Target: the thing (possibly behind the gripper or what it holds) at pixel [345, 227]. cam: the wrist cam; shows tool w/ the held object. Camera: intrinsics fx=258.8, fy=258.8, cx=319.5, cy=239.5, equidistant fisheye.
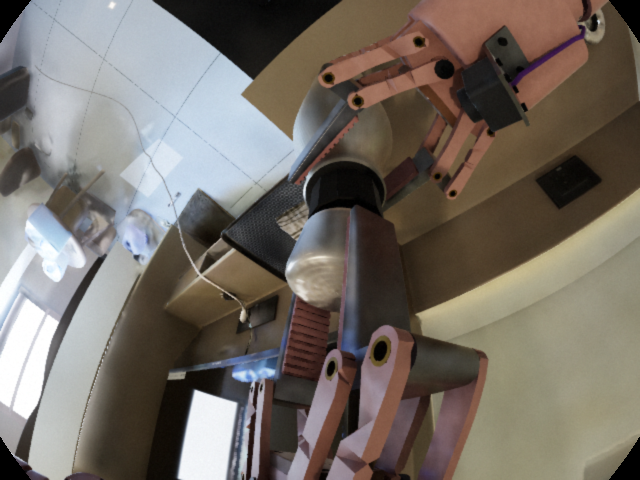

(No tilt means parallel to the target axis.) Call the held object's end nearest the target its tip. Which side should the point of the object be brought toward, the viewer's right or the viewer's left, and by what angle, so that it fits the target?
The viewer's left, 9°
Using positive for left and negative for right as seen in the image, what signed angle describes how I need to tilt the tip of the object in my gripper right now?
9°
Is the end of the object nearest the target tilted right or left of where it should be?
right
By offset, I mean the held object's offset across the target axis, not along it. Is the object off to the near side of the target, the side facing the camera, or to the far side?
far
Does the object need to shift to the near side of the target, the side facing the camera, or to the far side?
near
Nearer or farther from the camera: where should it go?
nearer
